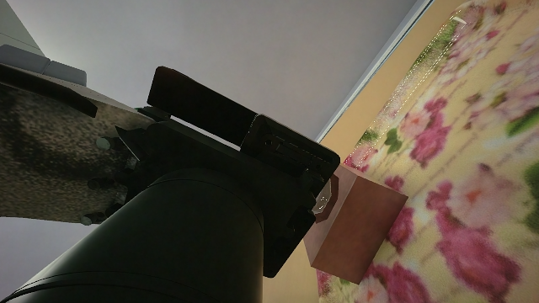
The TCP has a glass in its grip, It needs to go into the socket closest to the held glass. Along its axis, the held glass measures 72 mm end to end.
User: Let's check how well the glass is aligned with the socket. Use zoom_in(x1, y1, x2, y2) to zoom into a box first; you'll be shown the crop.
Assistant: zoom_in(280, 150, 380, 250)
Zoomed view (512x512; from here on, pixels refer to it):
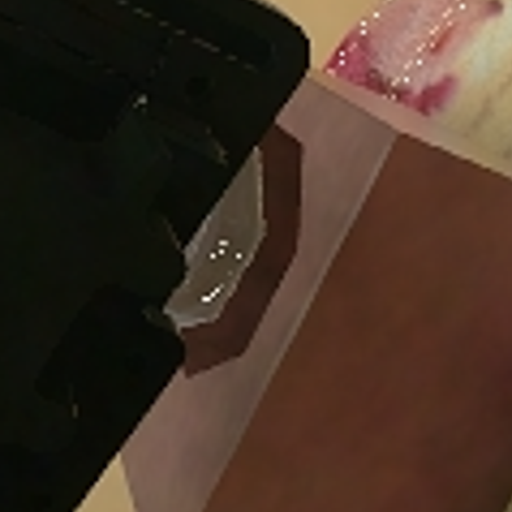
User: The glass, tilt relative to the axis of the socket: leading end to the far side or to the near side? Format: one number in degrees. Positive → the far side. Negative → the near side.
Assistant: 16
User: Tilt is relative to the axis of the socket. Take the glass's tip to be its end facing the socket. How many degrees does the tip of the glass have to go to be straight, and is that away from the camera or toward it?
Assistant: 16°, toward the camera
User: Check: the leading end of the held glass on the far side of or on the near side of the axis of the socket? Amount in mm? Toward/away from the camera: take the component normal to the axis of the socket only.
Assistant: 8 mm to the far side
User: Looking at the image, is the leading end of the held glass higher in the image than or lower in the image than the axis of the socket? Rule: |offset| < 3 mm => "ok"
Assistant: ok
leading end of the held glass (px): [186, 221]
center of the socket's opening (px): [227, 241]
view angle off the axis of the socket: 66°
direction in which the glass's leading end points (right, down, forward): [0.87, 0.38, 0.33]
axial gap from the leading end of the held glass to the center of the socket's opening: 6 mm
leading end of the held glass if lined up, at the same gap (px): [199, 229]
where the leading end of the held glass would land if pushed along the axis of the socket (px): [213, 232]
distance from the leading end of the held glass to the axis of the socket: 8 mm
